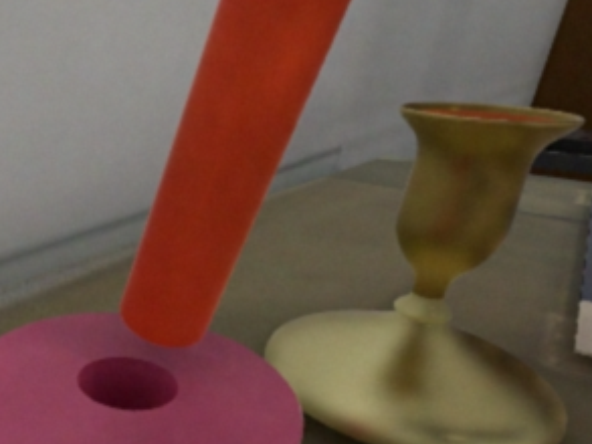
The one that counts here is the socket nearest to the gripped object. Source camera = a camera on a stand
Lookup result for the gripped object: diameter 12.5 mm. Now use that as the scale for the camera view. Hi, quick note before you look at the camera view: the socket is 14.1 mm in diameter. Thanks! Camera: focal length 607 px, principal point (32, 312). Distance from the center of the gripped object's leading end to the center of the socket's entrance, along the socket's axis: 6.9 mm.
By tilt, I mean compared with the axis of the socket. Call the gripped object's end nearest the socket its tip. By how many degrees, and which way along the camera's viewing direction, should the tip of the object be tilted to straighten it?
9° toward the camera
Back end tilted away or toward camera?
toward
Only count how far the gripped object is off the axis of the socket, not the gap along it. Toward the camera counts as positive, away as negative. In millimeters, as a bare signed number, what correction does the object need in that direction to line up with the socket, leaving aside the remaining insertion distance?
6
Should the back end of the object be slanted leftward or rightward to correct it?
It should be slanted leftward.
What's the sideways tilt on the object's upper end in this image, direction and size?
Right, 11°
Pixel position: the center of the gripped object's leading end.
(160, 322)
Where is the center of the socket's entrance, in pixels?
(127, 381)
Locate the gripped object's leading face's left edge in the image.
(117, 311)
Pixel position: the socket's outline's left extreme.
(77, 375)
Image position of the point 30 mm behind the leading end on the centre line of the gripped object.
(237, 117)
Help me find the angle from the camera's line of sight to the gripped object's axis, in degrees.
56 deg
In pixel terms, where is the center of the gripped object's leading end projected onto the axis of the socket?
(131, 338)
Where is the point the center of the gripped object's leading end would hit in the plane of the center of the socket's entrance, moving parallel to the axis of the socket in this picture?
(155, 364)
